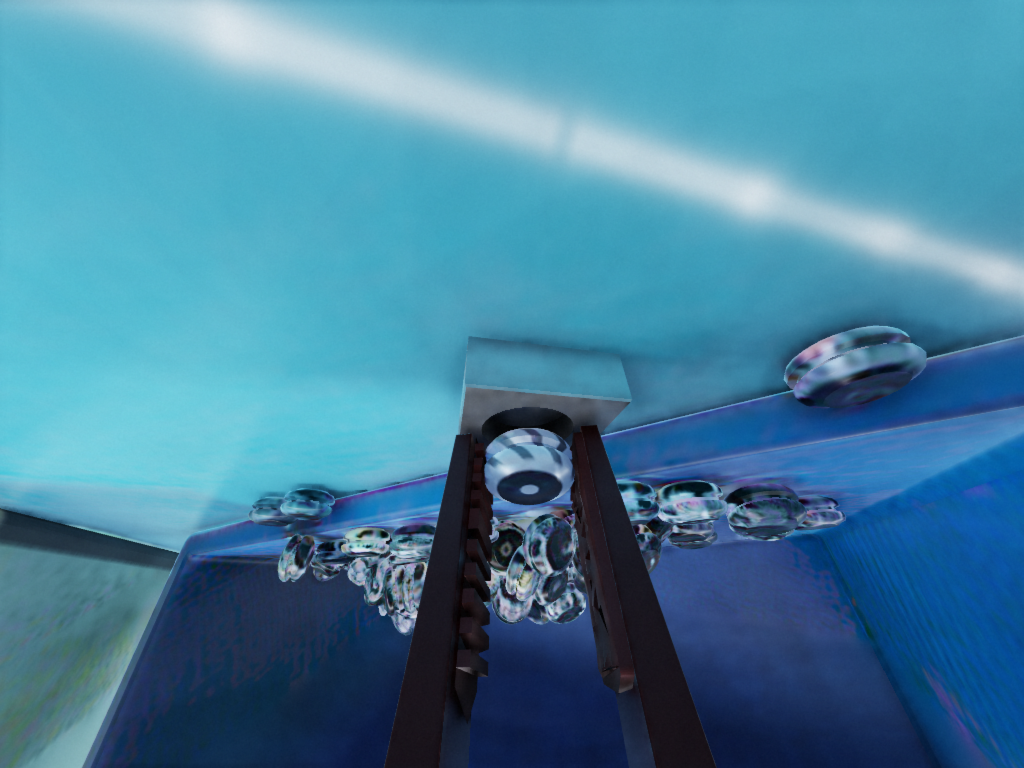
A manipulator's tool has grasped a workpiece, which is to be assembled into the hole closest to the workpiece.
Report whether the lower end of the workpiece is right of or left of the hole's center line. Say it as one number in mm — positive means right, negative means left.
-0.3
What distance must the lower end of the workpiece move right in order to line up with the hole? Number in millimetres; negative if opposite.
0.3
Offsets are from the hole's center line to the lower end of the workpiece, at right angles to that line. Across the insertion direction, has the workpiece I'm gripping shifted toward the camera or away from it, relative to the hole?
It has shifted away from the camera.
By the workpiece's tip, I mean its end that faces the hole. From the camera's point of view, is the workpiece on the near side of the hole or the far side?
The far side.
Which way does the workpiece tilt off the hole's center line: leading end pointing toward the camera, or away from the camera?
Away
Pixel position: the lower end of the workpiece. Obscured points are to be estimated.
(527, 448)
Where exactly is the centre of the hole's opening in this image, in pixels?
(527, 430)
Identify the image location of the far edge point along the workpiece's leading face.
(528, 469)
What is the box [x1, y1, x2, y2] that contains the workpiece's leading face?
[490, 423, 564, 469]
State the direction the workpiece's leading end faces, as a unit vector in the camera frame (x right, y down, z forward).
[-0.01, -0.67, 0.74]
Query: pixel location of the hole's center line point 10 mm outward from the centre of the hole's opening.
(529, 469)
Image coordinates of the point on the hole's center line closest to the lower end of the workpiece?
(527, 438)
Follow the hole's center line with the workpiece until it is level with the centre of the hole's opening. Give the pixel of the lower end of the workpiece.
(526, 440)
